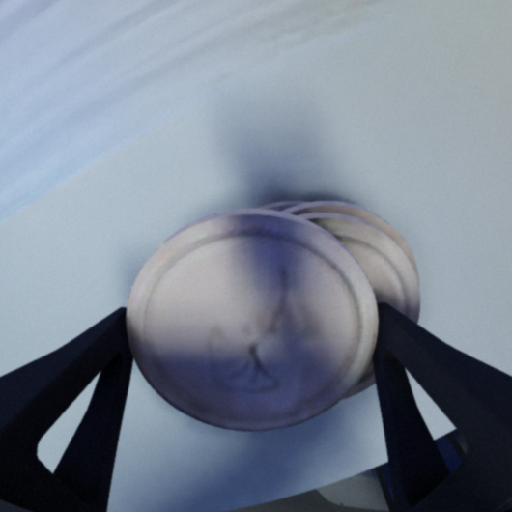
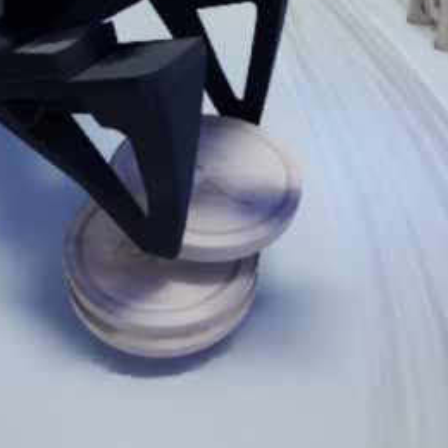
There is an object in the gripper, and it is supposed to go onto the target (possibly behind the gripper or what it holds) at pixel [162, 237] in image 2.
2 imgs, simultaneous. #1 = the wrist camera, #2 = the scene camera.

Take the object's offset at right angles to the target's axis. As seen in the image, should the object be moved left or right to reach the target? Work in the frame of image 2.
Left
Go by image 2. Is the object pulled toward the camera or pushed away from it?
pushed
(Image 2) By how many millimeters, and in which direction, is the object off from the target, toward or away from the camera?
19.7 mm away from the camera
